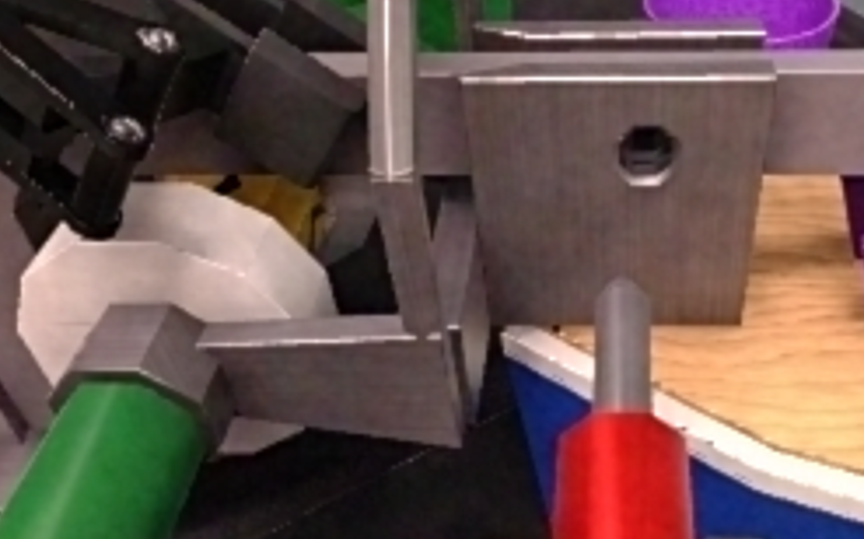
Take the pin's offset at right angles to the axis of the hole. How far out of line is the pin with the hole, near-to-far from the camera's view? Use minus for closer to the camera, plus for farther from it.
+7.2 mm
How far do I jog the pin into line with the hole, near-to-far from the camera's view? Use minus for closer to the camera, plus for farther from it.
-7.2 mm
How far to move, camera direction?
7.2 mm toward the camera.
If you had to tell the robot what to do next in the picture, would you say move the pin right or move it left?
I'd say move it right.
